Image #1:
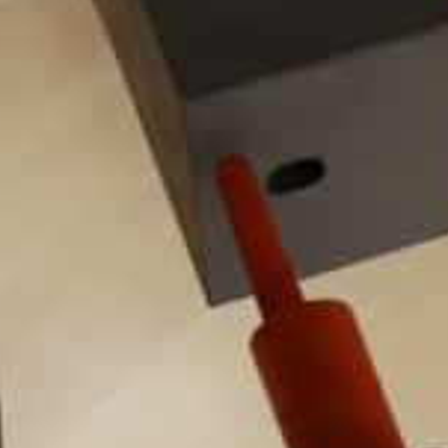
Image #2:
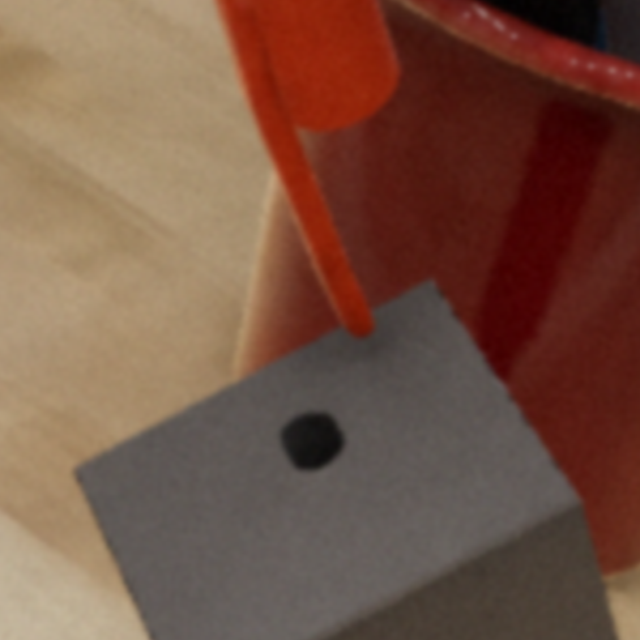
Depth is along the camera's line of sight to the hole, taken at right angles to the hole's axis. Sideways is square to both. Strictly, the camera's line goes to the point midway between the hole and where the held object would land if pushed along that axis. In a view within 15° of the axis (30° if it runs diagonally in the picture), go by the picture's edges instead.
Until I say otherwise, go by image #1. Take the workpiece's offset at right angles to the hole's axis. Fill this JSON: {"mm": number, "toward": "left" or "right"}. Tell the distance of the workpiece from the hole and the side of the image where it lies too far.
{"mm": 5, "toward": "left"}

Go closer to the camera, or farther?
Farther.

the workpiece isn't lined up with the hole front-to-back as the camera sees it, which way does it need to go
back, away from the camera
